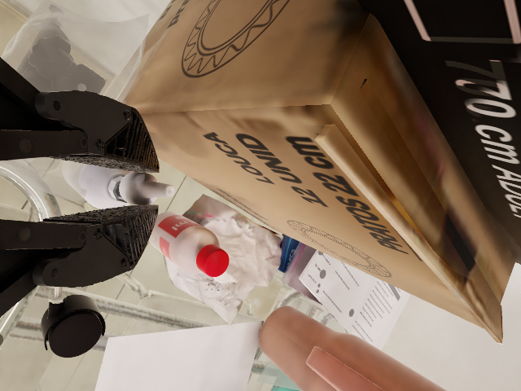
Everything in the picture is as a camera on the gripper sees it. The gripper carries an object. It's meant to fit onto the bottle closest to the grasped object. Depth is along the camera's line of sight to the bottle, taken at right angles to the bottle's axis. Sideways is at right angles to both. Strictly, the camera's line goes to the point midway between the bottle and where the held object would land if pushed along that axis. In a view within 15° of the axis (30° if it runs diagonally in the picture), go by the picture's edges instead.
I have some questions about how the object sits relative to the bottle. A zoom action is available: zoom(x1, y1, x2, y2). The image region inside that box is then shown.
zoom(70, 140, 170, 240)
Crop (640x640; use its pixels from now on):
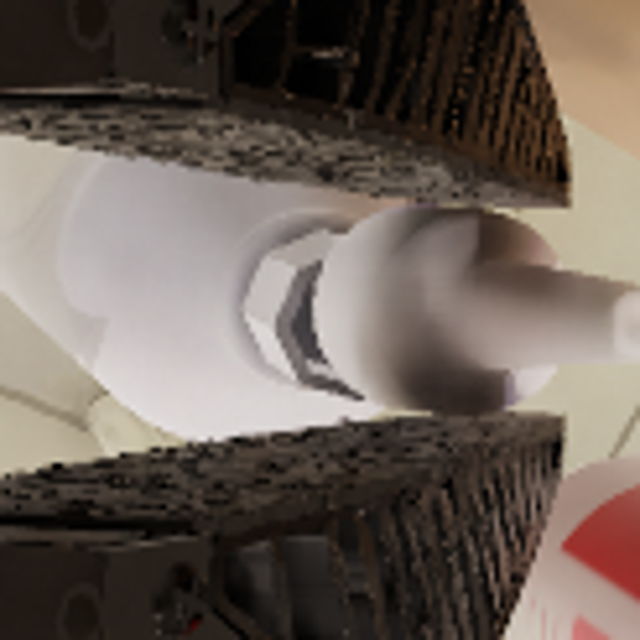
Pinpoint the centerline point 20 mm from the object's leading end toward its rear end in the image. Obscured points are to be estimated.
[514, 314]
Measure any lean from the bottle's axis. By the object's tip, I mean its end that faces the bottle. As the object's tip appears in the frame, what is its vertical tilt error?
Tip tilted down
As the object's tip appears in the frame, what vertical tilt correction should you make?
Tip tilted up
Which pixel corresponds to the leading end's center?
[413, 307]
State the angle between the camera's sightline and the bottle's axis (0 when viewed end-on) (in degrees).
19 deg
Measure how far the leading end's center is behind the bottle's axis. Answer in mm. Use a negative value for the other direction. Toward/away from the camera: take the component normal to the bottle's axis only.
3.1
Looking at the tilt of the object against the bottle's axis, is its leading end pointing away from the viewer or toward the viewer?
Toward
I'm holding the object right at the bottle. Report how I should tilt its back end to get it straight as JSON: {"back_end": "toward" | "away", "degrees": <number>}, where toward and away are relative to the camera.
{"back_end": "toward", "degrees": 3}
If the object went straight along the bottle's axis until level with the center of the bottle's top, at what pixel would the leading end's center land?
[407, 305]
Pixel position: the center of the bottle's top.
[357, 324]
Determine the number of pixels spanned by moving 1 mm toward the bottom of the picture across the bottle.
10.8
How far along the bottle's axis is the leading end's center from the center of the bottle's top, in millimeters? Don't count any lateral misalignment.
1.7 mm
